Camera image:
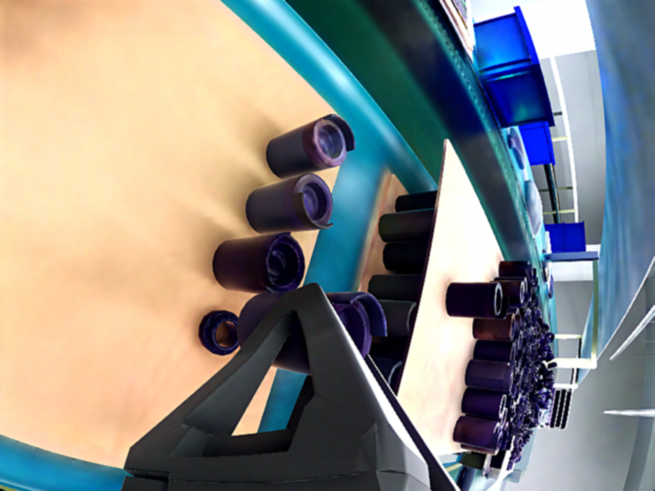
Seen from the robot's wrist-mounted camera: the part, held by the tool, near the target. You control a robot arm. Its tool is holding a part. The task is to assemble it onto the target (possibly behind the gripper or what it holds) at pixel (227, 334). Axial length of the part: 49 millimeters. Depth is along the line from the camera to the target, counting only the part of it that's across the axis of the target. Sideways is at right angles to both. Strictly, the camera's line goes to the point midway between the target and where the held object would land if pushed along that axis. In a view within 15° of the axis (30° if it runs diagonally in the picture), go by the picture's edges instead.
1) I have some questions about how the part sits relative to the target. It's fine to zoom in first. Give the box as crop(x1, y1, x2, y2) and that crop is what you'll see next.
crop(110, 140, 410, 440)
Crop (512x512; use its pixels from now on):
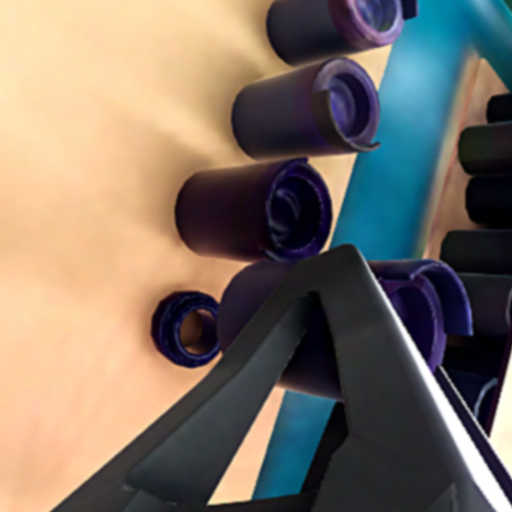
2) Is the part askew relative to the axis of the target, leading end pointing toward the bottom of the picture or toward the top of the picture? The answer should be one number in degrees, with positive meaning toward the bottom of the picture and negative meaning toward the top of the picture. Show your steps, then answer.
Leading end at (264, 322)
30 mm back along its center line: (357, 332)
If it were straight, that would be at (351, 341)
The difference has a component of 10.3 px toward the top of the picture
At about 4.7 px/mm, that's 10.3 / 4.7 = 2.2 mm
Its back end leans asin(2.2 / 30) = 4° that way, so its leading end points toward the bottom of the picture
Answer: 4
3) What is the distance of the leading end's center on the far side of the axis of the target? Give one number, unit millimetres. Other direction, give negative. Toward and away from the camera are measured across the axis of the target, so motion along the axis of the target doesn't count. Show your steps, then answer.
Leading end at (264, 322), target at (200, 332)
Gap along the axis ≈ 41.0 mm
Pushed straight on, it lands at (184, 301)
Its miss has a component of 23.3 px to the near side
Scale that way ≈ 2.77 px/mm
Offset = 23.3 / 2.77 = 8.4 mm
Answer: -8.4
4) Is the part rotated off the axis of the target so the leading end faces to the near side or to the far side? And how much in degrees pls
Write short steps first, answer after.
Leading end at (264, 322)
30 mm back along its center line: (357, 332)
If it were straight, that would be at (351, 341)
The difference has a component of 3.8 px to the far side
At about 3.24 px/mm, that's 3.8 / 3.24 = 1.2 mm
Its back end leans asin(1.2 / 30) = 2° that way, so its leading end points to the near side
Answer: near side, 2°
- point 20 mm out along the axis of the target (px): (235, 343)
